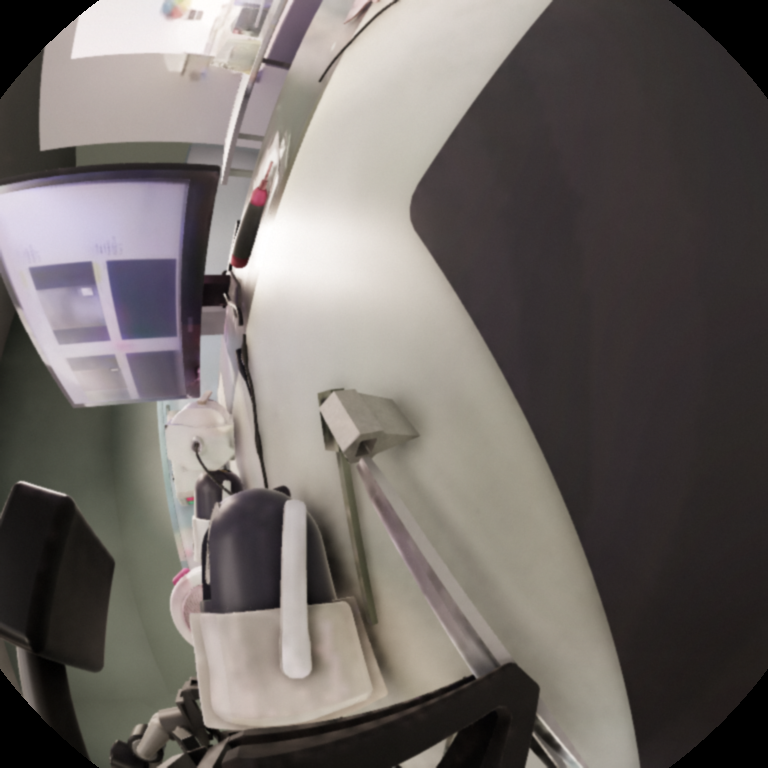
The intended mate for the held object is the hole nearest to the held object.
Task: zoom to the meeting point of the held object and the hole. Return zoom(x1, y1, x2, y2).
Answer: zoom(310, 420, 410, 520)
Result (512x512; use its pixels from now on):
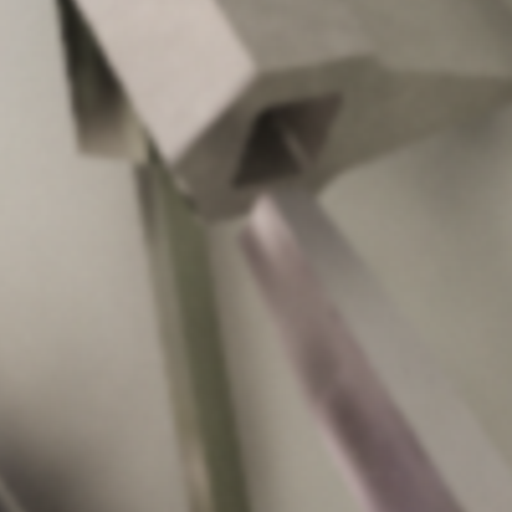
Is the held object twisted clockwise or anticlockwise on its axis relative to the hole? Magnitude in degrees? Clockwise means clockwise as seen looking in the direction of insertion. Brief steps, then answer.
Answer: Across its leading end, its midline runs from (246, 218) to (299, 213)
Matched to the hole, that would run from (245, 221) to (300, 210)
So it's rolled about 9° clockwise
So: Clockwise, 9 deg
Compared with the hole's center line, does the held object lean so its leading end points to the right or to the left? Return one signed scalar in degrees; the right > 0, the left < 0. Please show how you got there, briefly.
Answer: Leading end at (273, 215)
20 mm back along its center line: (392, 420)
If it were straight, that would be at (398, 419)
The difference has a component of 5.8 px to the left
At about 13.88 px/mm, that's 5.8 / 13.88 = 0.4 mm
Its back end leans asin(0.4 / 20) = 1° that way, so its leading end points to the right
So: 1
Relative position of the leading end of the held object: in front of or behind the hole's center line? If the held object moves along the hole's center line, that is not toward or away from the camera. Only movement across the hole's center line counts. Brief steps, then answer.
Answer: Leading end at (273, 215), hole at (287, 141)
Gap along the axis ≈ 0.9 mm
Pushed straight in, it lands at (267, 206)
Its miss has a component of 45.7 px away from the viewer
Scale that way ≈ 6.68 px/mm
Offset = 45.7 / 6.68 = 6.8 mm
So: Behind
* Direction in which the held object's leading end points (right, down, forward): [-0.46, -0.61, 0.64]
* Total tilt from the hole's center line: 2 deg
